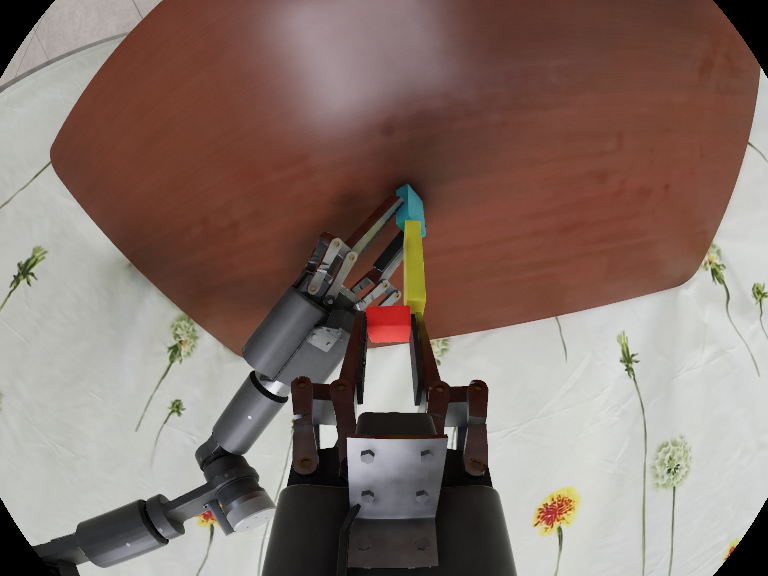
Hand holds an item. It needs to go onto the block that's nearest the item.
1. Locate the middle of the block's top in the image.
(414, 311)
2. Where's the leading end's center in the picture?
(389, 315)
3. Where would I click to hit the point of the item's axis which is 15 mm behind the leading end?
(389, 334)
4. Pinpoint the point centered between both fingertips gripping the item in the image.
(388, 325)
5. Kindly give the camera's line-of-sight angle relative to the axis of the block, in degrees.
54°
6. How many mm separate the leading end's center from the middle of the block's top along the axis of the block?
3.0 mm
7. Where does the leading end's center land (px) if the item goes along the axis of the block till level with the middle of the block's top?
(390, 311)
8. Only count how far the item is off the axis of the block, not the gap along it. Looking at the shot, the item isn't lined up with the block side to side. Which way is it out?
Left
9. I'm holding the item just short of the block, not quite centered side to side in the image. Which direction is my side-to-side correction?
Rightward.
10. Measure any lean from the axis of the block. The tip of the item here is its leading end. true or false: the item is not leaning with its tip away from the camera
true
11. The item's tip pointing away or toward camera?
toward
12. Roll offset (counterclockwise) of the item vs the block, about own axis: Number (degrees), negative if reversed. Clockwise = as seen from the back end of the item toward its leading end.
7
